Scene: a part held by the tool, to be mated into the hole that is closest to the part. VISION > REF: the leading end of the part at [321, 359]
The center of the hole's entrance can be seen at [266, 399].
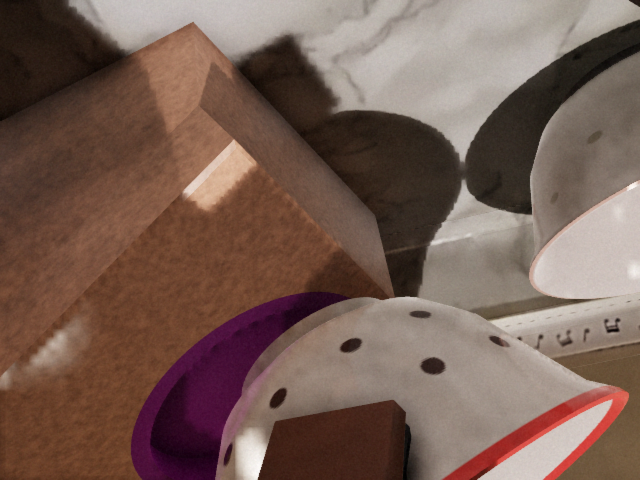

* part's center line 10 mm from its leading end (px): [337, 385]
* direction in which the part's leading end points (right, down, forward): [-0.50, -0.63, 0.59]
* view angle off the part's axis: 64.2°
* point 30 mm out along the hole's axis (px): [315, 475]
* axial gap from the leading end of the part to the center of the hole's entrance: 6.3 mm
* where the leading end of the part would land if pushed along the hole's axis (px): [310, 346]
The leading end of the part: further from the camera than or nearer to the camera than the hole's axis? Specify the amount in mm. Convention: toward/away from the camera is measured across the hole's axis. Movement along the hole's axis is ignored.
9.6 mm nearer
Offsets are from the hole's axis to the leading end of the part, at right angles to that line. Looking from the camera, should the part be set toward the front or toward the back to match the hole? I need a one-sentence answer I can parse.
It should be set toward the back.
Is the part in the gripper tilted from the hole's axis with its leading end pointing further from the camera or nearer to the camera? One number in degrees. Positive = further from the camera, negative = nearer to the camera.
-6.3
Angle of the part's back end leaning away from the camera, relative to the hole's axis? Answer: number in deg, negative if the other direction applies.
6.3
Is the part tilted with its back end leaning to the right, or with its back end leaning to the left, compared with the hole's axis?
left
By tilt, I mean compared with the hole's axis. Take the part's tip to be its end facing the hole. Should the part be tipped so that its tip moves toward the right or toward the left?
Its tip should move toward the left.
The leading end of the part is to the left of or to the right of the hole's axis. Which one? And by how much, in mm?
21.1 mm right
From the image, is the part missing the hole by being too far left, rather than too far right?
No
